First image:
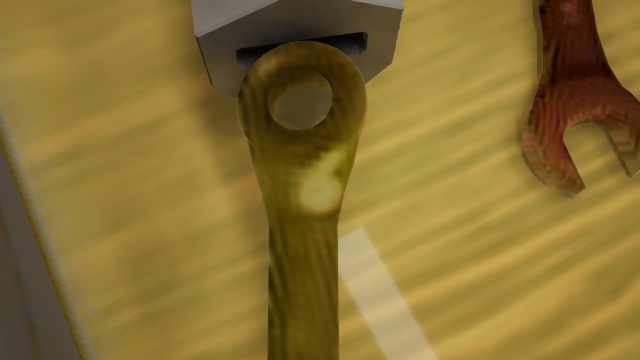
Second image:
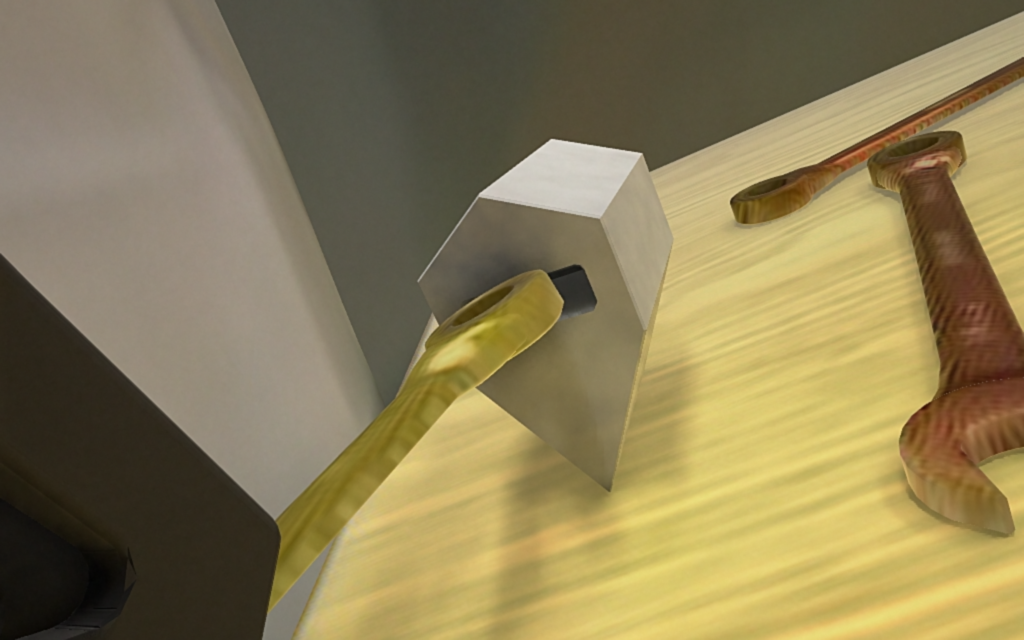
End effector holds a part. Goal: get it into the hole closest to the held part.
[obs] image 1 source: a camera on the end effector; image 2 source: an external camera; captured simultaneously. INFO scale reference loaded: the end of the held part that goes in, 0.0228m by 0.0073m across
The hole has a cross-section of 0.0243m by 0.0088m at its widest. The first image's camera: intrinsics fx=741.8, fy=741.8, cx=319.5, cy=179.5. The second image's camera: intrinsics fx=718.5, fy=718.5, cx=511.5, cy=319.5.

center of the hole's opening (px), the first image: (302, 51)
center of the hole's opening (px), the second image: (526, 305)
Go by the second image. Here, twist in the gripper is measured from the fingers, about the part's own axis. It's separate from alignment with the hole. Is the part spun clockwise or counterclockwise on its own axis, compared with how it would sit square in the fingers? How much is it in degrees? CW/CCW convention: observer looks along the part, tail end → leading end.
10.2° counterclockwise
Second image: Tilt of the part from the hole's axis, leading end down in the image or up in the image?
up
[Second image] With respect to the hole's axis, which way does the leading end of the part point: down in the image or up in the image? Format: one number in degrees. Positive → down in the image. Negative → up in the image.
-4.1
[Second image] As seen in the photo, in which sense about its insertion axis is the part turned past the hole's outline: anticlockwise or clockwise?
anticlockwise
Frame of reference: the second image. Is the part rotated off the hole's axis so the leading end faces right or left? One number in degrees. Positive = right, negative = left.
7.0
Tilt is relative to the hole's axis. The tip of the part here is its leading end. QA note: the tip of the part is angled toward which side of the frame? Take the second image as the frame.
Right
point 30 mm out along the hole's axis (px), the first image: (327, 207)
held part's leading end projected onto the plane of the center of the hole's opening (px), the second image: (522, 294)
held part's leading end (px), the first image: (302, 47)
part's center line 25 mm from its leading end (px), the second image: (455, 366)
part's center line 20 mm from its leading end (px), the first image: (303, 152)
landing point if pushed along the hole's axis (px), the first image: (302, 45)
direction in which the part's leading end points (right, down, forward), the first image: [-0.01, -0.96, 0.29]
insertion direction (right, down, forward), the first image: [-0.15, -0.94, 0.30]
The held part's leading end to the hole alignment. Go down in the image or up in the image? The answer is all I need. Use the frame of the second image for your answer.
down
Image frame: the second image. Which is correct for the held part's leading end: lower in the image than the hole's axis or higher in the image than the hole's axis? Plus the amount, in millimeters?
2.1 mm higher
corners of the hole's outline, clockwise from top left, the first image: (233, 49), (368, 30), (365, 53), (238, 71)
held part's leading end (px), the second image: (522, 294)
